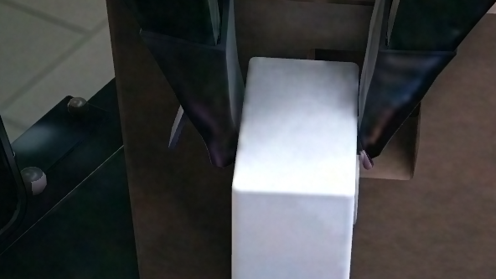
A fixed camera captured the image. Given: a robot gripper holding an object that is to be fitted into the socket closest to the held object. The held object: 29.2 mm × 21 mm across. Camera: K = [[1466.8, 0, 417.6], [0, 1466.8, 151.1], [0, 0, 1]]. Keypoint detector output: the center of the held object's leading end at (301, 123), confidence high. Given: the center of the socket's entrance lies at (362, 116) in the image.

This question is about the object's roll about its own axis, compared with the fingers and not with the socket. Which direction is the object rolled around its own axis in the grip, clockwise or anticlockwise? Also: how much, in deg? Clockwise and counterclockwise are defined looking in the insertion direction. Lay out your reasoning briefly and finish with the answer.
Across its leading end, its midline runs from (248, 120) to (355, 126)
Square in the fingers, that would run from (248, 119) to (355, 126)
So it's rolled about 1° anticlockwise
Final answer: 1° anticlockwise
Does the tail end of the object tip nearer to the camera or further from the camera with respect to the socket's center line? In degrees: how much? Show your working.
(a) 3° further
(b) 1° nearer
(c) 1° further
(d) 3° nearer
Leading end at (301, 123)
30 mm back along its center line: (293, 231)
If it were straight, that would be at (281, 236)
The difference has a component of 6.4 px nearer to the camera
At about 4.33 px/mm, that's 6.4 / 4.33 = 1.5 mm
Its tail end leans asin(1.5 / 30) = 3° that way, so its leading end points further from the camera
Final answer: d
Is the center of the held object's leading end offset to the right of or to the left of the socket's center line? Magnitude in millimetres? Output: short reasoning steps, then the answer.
Leading end at (301, 123), socket at (362, 116)
Gap along the axis ≈ 5.2 mm
Pushed straight in, it lands at (305, 105)
Its miss has a component of 57.8 px to the left
Scale that way ≈ 5.41 px/mm
Offset = 57.8 / 5.41 = 10.7 mm
Final answer: 10.7 mm left
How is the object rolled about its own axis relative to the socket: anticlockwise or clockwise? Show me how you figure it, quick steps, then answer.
Across its leading end, its midline runs from (248, 120) to (355, 126)
Matched to the socket, that would run from (248, 121) to (355, 124)
So it's rolled about 2° clockwise
Final answer: Clockwise
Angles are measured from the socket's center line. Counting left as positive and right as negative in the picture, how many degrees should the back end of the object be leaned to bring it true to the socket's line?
4°
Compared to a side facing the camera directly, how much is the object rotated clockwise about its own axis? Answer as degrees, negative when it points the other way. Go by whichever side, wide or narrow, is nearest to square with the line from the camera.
-2
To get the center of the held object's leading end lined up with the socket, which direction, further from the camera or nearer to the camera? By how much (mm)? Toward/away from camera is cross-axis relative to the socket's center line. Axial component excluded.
0.5 mm further
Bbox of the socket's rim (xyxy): [302, 47, 423, 180]
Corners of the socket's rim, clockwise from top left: (302, 47), (423, 55), (417, 180), (304, 173)
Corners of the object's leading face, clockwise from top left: (249, 53), (359, 60), (351, 187), (247, 182)
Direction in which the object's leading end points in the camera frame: [-0.01, -0.61, 0.79]
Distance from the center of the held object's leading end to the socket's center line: 10.7 mm
